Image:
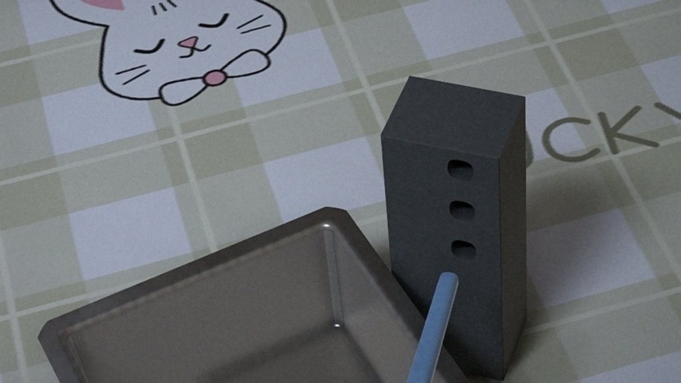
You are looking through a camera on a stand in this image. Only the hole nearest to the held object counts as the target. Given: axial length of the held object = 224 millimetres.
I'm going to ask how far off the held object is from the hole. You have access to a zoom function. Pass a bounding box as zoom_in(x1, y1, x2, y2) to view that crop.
zoom_in(350, 140, 580, 370)
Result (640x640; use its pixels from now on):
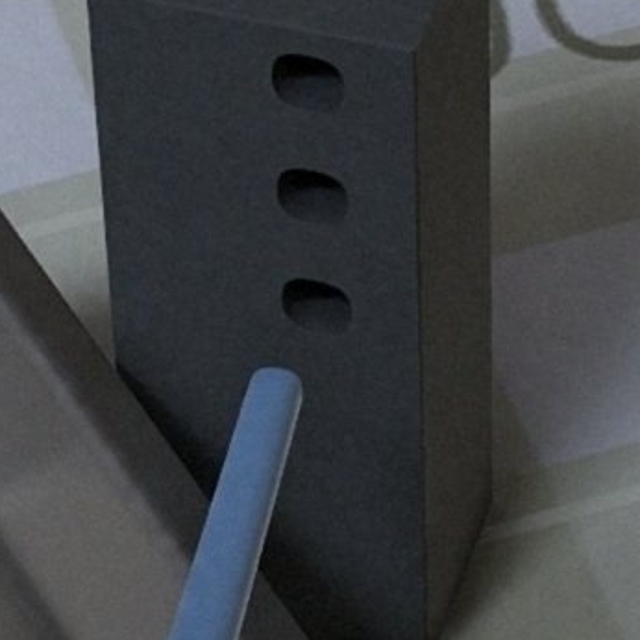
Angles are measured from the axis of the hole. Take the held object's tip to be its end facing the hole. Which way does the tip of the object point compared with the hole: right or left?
Left
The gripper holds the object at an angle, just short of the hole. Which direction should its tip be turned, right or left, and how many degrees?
Right, 4 degrees
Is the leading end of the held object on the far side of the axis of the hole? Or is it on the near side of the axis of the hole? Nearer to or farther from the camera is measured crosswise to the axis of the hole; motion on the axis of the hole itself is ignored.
Near side
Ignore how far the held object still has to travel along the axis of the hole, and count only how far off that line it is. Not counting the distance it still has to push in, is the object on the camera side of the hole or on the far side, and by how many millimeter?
On the camera side, 1.5 mm.
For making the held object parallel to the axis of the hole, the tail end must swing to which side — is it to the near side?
No
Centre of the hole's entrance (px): [312, 197]
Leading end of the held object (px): [278, 383]
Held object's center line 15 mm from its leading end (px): [248, 485]
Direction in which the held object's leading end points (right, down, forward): [0.22, -0.58, 0.79]
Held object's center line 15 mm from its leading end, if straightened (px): [228, 500]
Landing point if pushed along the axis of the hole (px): [354, 203]
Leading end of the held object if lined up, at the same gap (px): [235, 376]
